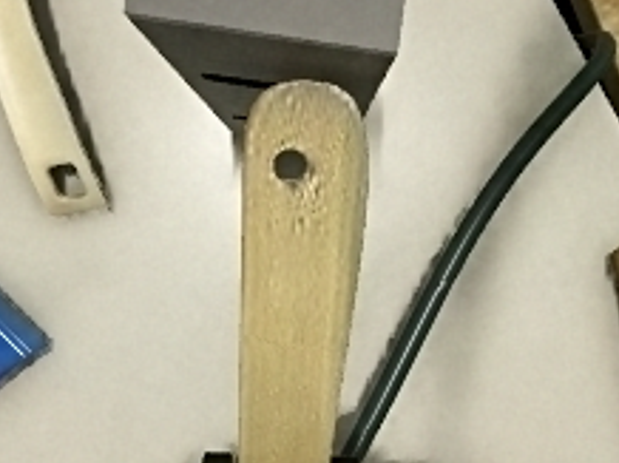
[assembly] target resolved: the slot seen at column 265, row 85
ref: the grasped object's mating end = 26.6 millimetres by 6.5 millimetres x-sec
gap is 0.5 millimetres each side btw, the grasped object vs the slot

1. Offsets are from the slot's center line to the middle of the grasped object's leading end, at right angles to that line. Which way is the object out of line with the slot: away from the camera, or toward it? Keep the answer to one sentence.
It is out of line toward the camera.
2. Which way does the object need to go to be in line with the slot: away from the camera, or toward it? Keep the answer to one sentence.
It needs to go away from the camera.
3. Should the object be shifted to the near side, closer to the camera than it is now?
No
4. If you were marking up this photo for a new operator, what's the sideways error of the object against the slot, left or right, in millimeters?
Right, 10 mm
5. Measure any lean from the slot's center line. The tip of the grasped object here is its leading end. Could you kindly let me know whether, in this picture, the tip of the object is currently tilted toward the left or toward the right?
The tip is tilted toward the left.
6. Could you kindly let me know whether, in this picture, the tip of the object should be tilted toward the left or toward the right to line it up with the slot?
The tip should be tilted toward the right.
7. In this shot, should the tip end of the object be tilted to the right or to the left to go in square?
It should be tilted to the right.
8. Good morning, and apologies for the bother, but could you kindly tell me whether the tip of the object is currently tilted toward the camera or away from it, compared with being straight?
Toward
